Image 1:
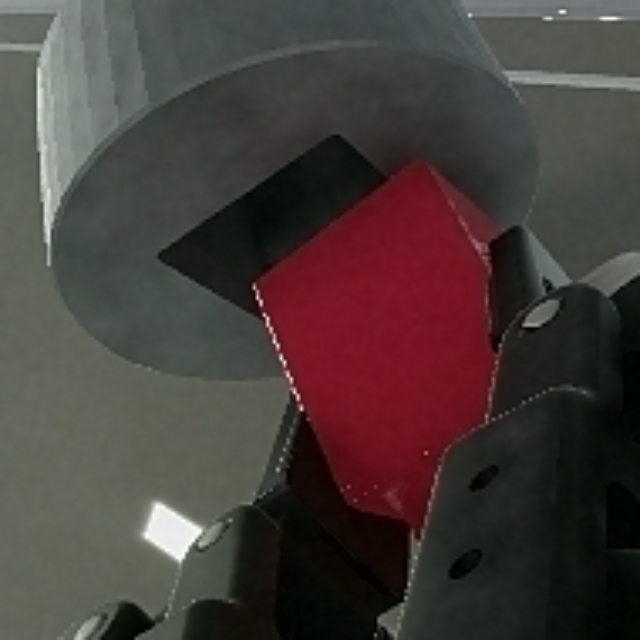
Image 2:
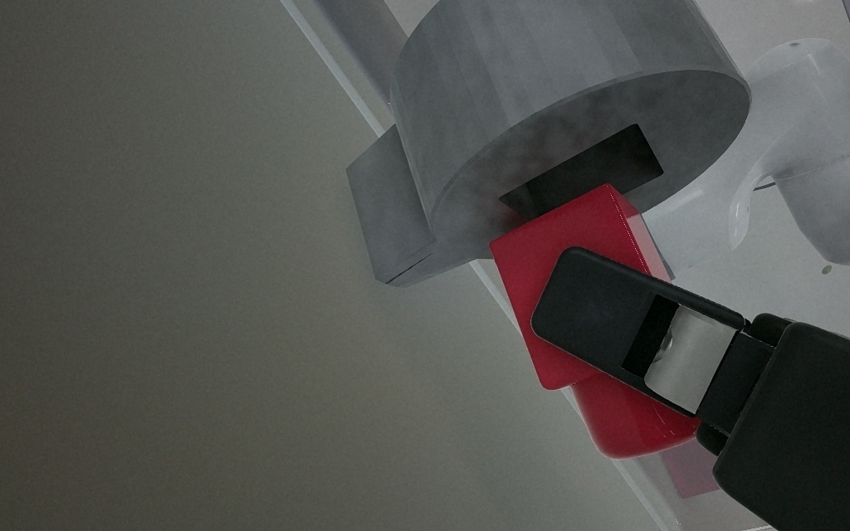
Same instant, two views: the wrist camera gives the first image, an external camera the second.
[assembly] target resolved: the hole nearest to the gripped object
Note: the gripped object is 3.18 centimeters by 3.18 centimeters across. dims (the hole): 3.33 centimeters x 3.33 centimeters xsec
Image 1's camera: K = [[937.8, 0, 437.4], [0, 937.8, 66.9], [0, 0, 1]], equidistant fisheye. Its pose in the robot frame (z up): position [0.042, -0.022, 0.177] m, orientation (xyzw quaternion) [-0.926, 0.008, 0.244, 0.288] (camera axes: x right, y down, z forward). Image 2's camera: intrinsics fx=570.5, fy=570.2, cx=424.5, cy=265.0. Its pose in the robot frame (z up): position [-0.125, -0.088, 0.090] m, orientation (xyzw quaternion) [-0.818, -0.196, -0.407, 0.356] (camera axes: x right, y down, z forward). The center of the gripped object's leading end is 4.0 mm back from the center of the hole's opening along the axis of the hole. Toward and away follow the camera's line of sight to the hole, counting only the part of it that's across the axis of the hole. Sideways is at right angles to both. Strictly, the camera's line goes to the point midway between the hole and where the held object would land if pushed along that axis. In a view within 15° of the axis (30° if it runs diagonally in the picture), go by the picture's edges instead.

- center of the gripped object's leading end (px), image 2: (565, 225)

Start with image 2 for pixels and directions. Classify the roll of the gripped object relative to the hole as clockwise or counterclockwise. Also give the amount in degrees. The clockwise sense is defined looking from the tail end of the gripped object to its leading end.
counterclockwise, 1 degree

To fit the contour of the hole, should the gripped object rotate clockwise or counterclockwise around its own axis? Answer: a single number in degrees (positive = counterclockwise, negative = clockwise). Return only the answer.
-1
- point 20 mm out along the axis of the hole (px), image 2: (618, 258)

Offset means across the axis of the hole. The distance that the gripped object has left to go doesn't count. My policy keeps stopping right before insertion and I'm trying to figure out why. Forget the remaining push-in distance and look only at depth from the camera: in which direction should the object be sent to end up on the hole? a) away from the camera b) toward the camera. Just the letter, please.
b

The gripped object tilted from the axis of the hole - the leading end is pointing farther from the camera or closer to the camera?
closer

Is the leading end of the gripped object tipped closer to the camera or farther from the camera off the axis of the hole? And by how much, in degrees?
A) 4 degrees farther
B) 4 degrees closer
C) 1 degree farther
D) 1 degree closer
B

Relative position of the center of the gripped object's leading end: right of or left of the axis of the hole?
left

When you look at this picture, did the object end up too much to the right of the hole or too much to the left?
left
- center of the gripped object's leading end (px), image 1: (388, 261)
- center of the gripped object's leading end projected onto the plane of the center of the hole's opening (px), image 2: (559, 212)
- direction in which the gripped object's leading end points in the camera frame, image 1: [-0.40, -0.61, 0.68]
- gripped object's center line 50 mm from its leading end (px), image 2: (646, 418)
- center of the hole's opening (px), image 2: (584, 185)
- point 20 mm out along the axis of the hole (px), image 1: (344, 353)
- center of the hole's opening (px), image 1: (306, 244)
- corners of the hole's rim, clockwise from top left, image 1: (152, 256), (336, 131), (447, 230), (284, 333)
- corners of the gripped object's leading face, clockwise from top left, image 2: (486, 243), (608, 181), (638, 209), (533, 259)
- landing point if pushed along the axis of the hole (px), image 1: (380, 242)

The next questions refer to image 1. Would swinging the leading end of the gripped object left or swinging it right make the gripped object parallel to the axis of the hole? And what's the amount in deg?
right, 4 degrees

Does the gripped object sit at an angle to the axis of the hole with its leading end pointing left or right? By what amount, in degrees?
left, 4 degrees
